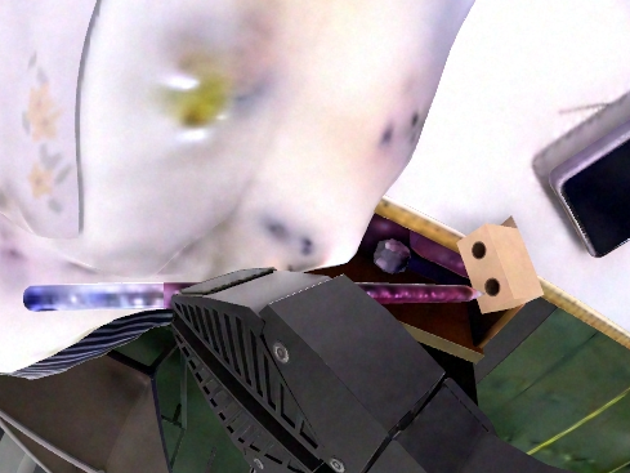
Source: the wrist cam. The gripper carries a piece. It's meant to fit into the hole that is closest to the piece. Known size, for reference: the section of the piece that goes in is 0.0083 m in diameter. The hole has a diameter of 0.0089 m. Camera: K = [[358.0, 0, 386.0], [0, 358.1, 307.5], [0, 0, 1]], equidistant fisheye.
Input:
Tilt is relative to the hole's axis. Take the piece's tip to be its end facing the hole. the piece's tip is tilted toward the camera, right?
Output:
yes
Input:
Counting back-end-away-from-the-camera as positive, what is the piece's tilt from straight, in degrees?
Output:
4 degrees
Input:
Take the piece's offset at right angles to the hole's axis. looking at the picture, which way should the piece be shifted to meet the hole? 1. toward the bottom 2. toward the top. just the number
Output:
2
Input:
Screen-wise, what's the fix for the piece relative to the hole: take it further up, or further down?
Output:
Take it further up on the screen.
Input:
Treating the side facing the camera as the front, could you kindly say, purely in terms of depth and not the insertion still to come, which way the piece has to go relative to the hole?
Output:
Toward the front
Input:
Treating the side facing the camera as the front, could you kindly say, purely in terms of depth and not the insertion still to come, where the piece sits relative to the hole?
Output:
Behind it
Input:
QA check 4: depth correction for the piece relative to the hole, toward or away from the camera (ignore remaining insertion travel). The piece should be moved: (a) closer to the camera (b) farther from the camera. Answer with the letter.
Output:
a
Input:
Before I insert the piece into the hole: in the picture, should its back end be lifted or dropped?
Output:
Dropped
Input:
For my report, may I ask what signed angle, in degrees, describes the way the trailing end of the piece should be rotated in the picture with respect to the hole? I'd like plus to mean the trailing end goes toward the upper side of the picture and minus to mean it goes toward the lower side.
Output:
-4°
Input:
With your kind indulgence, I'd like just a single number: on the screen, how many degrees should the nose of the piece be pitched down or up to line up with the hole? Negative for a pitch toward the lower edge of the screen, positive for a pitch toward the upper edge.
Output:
+4°
